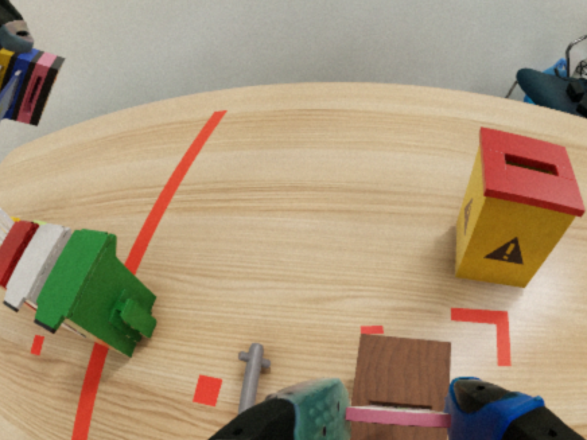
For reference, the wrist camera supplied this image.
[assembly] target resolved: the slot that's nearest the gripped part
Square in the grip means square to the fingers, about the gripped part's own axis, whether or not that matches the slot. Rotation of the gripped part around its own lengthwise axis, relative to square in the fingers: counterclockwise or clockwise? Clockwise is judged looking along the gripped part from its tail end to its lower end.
clockwise
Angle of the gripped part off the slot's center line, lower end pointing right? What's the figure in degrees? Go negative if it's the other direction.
4
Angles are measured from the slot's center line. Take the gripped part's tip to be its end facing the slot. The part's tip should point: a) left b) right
a
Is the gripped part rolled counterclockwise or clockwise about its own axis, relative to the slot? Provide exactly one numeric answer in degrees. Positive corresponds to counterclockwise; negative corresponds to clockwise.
1
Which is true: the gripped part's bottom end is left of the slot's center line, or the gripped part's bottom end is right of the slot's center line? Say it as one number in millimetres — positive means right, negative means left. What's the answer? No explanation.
-0.3
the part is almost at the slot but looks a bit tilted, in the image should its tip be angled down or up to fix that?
its tip should be angled down.
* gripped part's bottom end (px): [399, 410]
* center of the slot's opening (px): [400, 410]
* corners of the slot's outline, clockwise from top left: [369, 401], [431, 406], [430, 420], [368, 414]
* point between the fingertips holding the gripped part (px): [398, 383]
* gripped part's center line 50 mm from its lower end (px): [398, 414]
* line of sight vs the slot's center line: 10°
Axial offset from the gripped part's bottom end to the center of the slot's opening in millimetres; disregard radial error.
Unclear from nearly end-on: about 0 to 10 mm. A side view would settle it.
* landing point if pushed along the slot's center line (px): [399, 411]
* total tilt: 11°
